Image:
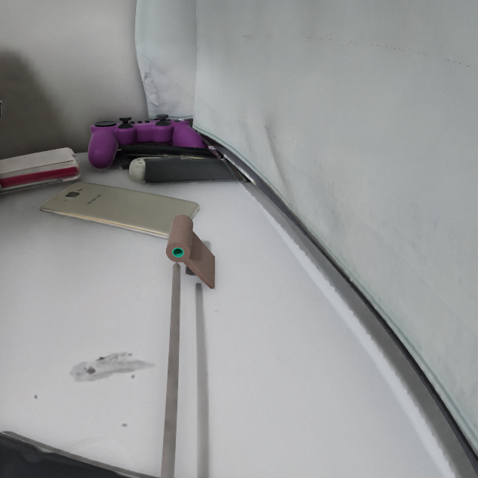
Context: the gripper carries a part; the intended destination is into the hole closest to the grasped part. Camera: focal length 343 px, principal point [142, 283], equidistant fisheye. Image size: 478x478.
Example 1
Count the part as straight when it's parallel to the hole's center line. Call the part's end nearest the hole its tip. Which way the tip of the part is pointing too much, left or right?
It points too much to the left.

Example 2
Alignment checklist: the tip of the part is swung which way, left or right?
left

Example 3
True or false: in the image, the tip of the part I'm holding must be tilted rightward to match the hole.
True
